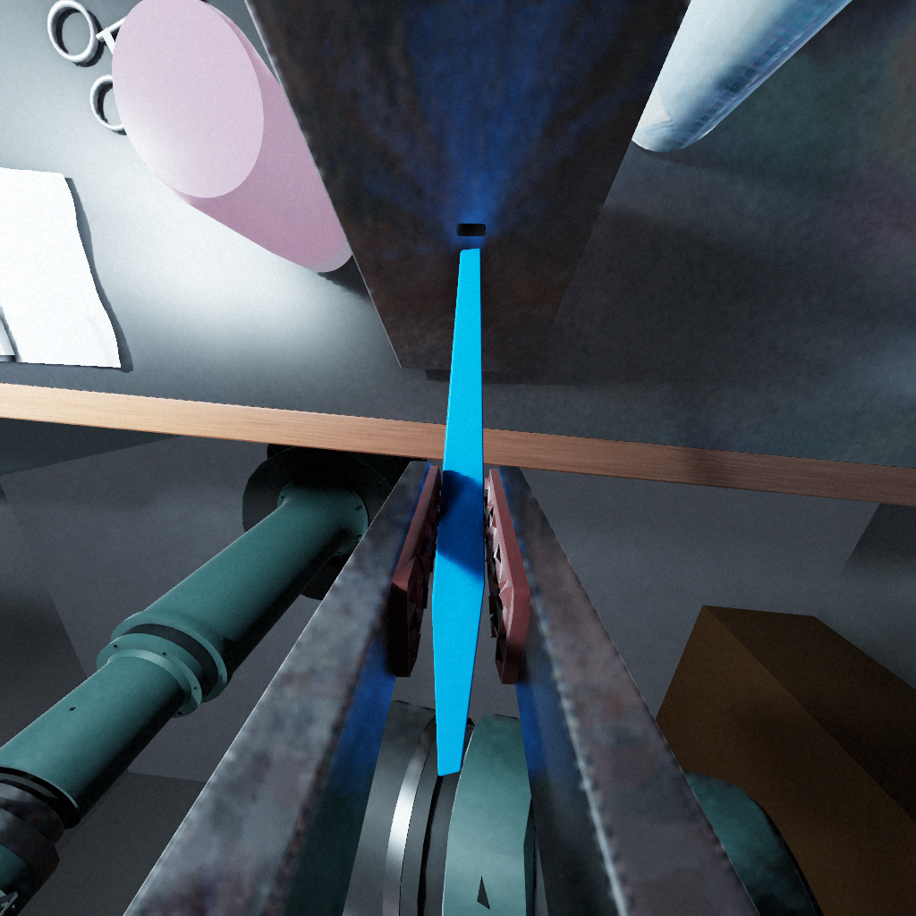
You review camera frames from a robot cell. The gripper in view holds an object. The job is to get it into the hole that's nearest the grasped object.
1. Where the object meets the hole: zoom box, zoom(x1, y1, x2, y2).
zoom(420, 210, 550, 340)
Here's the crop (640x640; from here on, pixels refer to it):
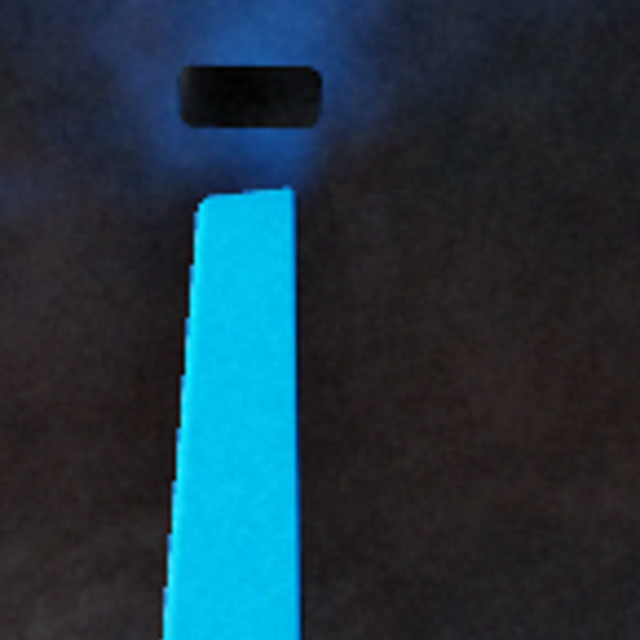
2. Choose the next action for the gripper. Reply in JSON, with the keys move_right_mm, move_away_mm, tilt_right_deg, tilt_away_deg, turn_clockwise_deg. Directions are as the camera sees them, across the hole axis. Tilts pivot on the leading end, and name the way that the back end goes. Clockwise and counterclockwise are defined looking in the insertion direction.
{"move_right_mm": -0.4, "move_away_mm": -5.0, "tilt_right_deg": -2, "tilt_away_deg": -5, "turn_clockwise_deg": -3}
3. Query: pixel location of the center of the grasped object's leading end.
(248, 200)
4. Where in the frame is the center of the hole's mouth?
(249, 97)
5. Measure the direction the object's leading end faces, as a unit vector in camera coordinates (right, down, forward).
[0.04, -0.99, 0.13]
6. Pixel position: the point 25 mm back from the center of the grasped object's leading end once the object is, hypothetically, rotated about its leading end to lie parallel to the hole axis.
(226, 554)
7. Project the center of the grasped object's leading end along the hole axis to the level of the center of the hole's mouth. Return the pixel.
(250, 180)
